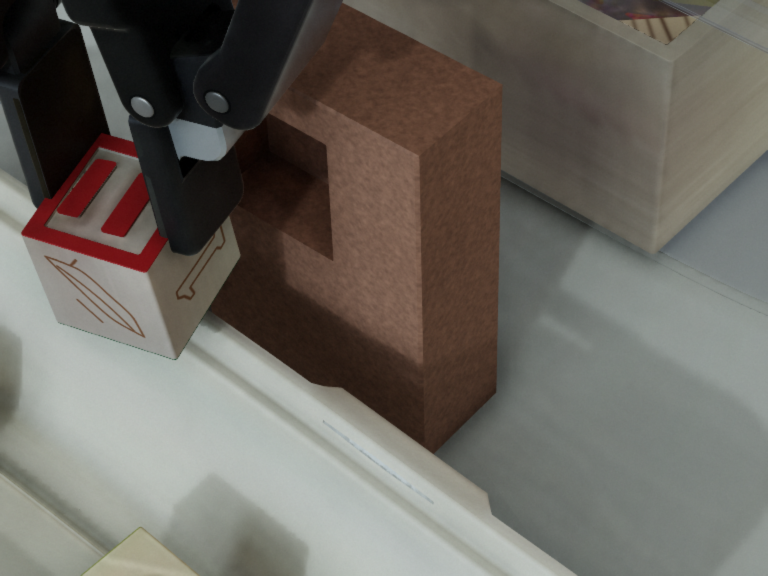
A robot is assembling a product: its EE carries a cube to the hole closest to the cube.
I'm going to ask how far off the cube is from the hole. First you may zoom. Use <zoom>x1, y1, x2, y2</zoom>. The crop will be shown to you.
<zoom>0, 0, 410, 410</zoom>
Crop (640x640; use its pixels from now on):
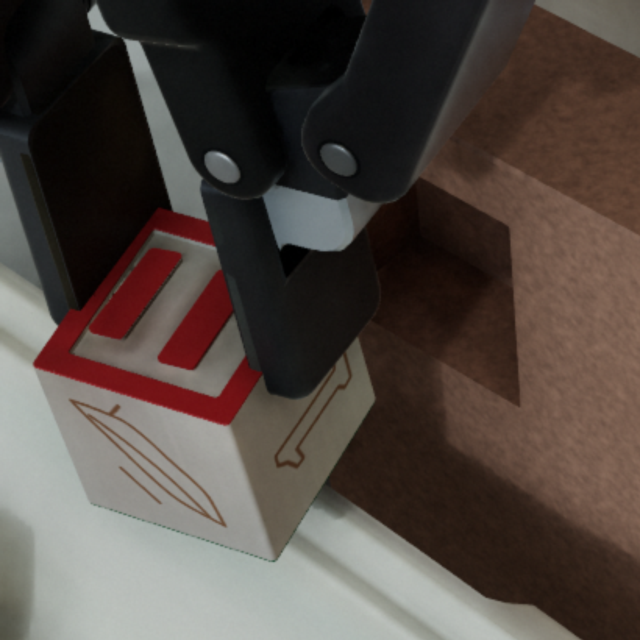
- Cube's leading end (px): (262, 302)
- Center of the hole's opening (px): (420, 265)
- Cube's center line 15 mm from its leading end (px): (209, 383)
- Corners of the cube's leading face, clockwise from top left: (143, 202), (337, 257), (377, 399), (193, 344)
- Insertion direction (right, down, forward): [0.64, -0.57, 0.52]
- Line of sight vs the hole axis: 59 degrees
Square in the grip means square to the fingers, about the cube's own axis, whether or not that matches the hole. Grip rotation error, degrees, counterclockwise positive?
-2°
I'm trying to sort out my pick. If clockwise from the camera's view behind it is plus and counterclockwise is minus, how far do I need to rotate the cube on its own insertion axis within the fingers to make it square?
-2°
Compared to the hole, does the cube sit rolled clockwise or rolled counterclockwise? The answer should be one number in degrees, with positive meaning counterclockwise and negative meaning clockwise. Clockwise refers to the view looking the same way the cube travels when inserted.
2
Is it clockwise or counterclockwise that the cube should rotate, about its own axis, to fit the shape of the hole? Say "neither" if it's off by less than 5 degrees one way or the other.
neither
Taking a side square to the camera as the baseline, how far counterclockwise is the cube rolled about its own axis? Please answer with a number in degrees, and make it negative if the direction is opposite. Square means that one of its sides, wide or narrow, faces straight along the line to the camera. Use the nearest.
32
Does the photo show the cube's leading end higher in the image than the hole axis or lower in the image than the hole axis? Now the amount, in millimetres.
Higher, 9.7 mm
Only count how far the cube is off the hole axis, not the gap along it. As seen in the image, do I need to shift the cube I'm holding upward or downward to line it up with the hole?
downward
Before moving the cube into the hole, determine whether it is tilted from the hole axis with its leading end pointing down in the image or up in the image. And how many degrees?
Up, 16 degrees
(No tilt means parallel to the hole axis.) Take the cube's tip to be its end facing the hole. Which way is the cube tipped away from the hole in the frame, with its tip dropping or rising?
rising
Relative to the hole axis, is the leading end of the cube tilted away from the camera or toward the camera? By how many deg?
Away, 3 degrees
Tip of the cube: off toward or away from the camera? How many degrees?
Away, 3°
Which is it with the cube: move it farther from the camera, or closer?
Move it closer to the camera, 0.9 mm.
